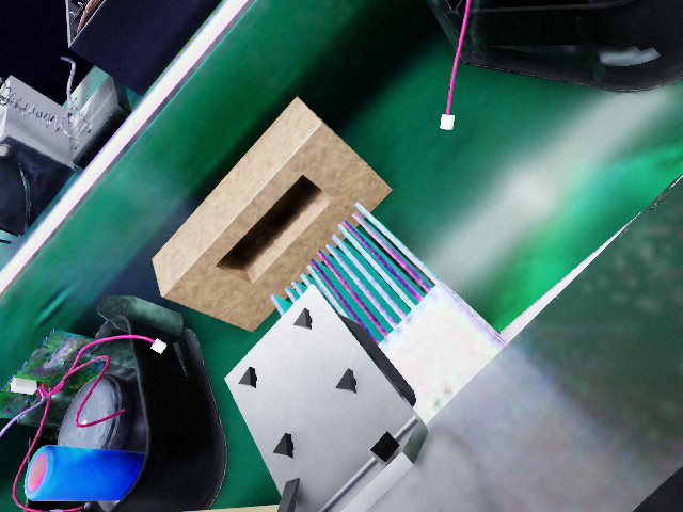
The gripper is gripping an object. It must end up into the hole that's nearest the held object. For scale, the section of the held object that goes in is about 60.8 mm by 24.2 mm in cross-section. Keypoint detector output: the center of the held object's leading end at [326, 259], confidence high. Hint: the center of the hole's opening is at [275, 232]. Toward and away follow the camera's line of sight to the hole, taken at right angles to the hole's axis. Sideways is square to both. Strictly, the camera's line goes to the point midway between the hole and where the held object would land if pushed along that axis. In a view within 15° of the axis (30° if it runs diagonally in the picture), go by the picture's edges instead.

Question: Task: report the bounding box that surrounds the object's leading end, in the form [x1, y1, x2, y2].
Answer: [268, 200, 382, 311]
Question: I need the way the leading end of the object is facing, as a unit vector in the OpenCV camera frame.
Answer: [-0.47, -0.56, 0.68]
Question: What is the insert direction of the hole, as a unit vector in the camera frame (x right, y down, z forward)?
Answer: [-0.42, -0.60, 0.68]
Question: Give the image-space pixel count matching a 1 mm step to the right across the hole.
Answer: 2.0
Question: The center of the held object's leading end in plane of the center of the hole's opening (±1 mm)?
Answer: no
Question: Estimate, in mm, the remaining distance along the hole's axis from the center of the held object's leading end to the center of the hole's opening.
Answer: 21.9 mm
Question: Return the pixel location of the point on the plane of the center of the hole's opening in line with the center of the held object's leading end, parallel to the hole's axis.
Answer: [310, 233]
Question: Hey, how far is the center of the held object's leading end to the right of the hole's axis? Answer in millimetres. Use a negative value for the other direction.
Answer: 14.5
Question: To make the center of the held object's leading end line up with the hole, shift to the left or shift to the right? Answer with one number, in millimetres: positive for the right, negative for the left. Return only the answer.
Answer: -14.5
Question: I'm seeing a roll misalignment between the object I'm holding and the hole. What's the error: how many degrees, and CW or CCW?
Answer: 2° CW
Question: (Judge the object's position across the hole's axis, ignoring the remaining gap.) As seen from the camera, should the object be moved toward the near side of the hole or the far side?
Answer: near
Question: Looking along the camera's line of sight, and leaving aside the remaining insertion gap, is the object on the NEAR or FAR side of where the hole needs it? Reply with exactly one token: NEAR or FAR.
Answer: FAR
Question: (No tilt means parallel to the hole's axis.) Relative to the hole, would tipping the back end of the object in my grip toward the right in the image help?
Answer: No
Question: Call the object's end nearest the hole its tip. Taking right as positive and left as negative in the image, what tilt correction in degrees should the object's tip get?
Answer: 4°
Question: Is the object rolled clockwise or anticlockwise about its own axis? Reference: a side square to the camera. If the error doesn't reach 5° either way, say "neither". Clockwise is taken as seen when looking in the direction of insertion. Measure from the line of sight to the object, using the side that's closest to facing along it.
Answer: anticlockwise
